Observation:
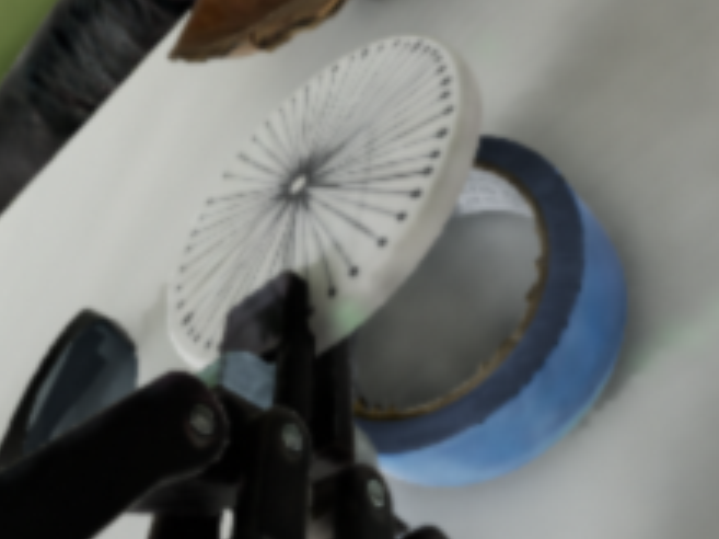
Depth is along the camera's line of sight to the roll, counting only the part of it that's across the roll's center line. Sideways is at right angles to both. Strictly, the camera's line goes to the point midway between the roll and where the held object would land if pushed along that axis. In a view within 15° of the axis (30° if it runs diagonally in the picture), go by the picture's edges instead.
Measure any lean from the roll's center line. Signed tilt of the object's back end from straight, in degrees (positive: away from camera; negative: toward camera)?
+7°
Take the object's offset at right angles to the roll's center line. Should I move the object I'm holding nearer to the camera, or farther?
I should move it nearer.
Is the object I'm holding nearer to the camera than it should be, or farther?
It's farther than it should be.
